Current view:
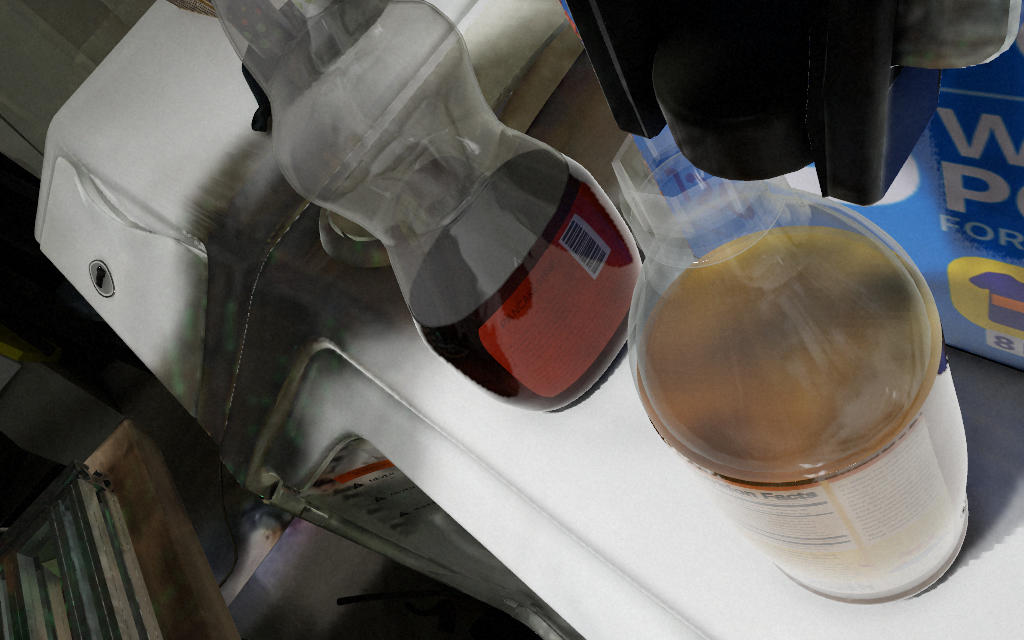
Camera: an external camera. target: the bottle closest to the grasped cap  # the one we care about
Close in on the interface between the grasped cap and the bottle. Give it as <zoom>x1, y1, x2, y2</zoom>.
<zoom>310, 0, 910, 600</zoom>
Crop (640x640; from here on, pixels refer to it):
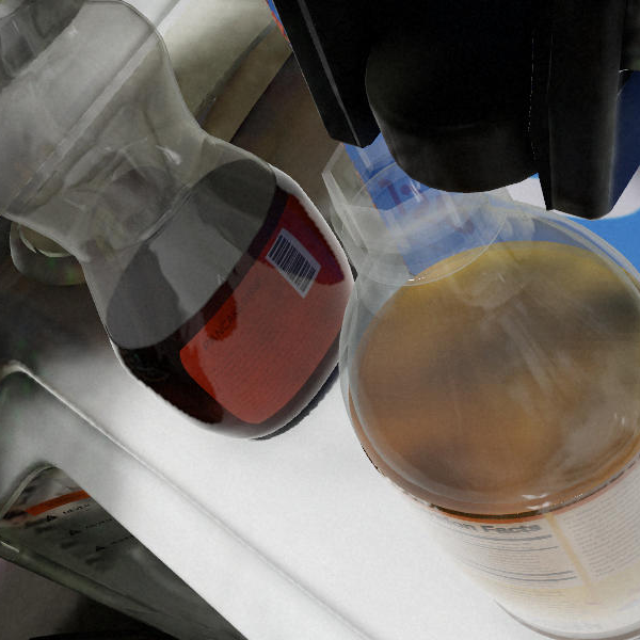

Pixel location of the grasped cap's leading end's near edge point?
(522, 182)

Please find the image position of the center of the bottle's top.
(392, 156)

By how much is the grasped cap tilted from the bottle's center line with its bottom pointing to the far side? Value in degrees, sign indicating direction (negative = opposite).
+7

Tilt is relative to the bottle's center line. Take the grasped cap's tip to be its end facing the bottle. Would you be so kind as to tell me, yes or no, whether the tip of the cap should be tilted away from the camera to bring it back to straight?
No

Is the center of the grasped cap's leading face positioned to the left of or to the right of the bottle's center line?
Right

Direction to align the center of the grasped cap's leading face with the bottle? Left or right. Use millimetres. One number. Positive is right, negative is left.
-15.1

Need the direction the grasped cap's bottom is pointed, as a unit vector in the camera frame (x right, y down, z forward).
[0.46, 0.40, 0.79]

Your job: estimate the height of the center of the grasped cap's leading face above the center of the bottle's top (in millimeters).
3.9 mm

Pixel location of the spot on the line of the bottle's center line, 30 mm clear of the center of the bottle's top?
(318, 3)

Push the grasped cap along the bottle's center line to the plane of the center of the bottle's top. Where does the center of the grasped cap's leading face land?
(492, 125)

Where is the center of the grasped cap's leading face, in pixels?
(486, 106)

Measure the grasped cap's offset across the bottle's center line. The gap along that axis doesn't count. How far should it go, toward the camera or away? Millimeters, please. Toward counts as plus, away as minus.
-3.0 mm
